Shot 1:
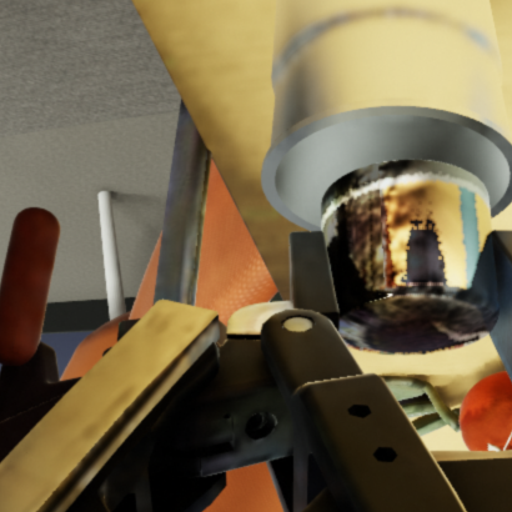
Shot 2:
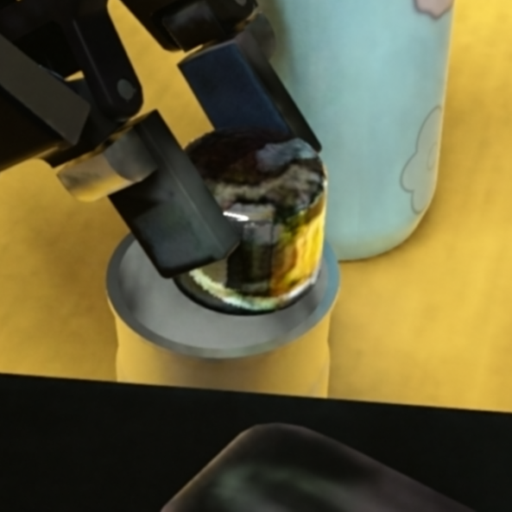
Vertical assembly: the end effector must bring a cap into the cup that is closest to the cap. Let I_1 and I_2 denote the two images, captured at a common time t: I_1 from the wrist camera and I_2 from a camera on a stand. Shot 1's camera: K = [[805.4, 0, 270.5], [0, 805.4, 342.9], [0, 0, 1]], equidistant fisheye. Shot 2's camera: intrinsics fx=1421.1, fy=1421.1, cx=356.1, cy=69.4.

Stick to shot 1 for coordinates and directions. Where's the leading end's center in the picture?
(405, 201)
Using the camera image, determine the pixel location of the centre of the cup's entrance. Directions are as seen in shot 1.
(392, 180)
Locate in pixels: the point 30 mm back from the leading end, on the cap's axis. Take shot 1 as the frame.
(411, 327)
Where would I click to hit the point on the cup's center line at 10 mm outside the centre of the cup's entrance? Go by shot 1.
(394, 220)
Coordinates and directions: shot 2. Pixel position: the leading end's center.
(245, 265)
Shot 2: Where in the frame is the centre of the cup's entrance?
(223, 276)
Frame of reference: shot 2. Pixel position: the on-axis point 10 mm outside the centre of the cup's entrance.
(223, 245)
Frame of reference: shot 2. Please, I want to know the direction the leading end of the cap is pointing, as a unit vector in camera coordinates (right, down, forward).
[-0.05, 0.83, 0.55]
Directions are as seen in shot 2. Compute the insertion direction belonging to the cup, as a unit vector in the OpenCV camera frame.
[-0.05, 0.83, 0.56]
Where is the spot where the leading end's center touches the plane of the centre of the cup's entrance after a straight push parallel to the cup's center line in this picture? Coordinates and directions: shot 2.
(245, 273)
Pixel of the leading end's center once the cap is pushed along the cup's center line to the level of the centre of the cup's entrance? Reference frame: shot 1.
(404, 191)
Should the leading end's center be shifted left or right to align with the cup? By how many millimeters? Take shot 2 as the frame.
left, 5.3 mm
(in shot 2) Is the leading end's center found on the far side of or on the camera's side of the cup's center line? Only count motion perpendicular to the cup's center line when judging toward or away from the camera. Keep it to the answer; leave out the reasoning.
far side
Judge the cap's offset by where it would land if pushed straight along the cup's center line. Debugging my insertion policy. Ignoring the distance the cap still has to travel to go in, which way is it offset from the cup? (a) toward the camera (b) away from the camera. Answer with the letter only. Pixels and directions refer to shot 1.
b
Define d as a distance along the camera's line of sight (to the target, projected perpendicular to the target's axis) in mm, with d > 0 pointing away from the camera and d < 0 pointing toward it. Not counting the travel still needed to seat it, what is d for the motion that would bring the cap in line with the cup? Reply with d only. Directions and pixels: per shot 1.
-4.8
